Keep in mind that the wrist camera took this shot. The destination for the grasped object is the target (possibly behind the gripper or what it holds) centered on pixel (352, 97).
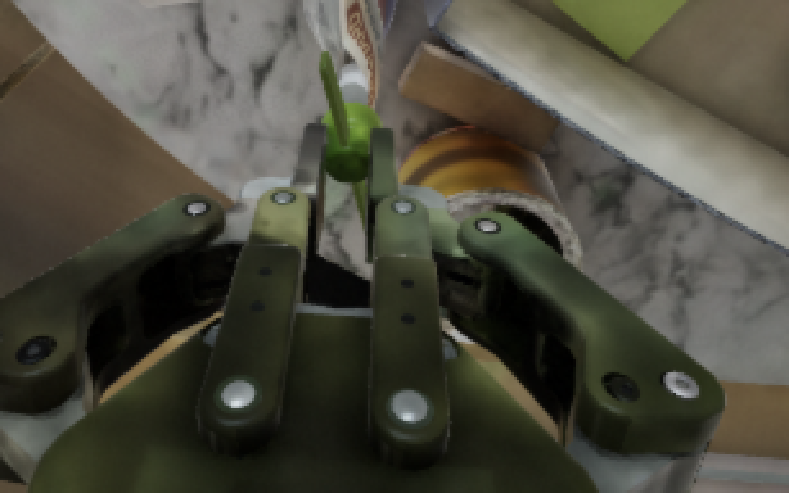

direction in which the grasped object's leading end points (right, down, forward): [0.04, -0.58, 0.82]
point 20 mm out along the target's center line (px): (350, 128)
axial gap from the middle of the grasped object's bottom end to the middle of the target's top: 8 mm
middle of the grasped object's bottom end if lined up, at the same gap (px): (351, 108)
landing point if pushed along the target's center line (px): (353, 110)
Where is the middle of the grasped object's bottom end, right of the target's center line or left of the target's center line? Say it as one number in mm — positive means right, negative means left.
0
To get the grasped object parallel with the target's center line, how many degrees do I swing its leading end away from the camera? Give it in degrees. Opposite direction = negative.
+11
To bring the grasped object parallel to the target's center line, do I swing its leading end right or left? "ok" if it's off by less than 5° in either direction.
ok
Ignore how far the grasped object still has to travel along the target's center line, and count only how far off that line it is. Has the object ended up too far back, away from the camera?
Yes
